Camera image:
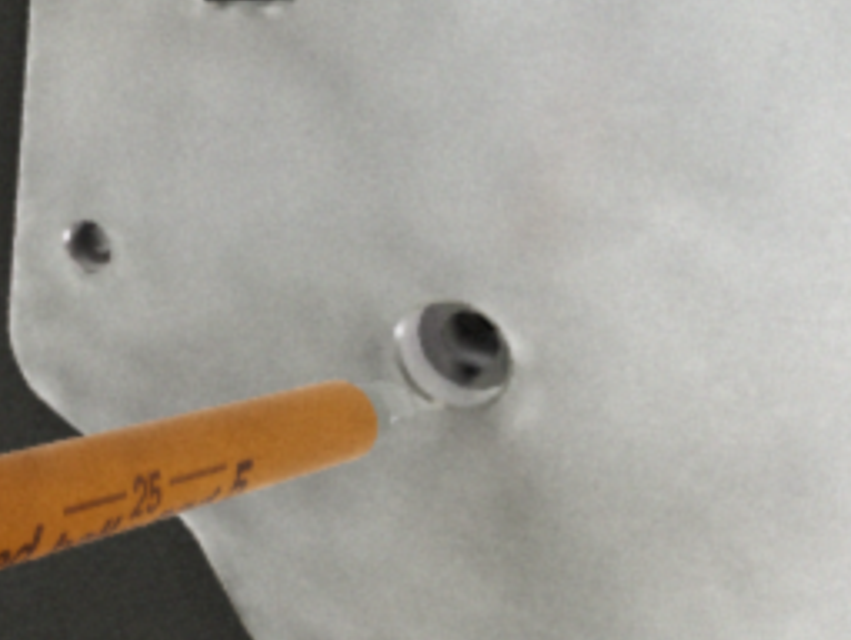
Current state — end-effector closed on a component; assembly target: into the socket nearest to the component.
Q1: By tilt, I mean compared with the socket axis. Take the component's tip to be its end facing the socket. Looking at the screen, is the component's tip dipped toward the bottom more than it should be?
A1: Yes
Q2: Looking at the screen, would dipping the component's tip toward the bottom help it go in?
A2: No
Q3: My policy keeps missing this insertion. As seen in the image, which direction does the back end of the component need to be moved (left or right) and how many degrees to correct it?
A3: Right, 8 degrees
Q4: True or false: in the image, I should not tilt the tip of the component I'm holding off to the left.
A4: False
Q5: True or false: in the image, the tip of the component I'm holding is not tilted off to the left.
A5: True
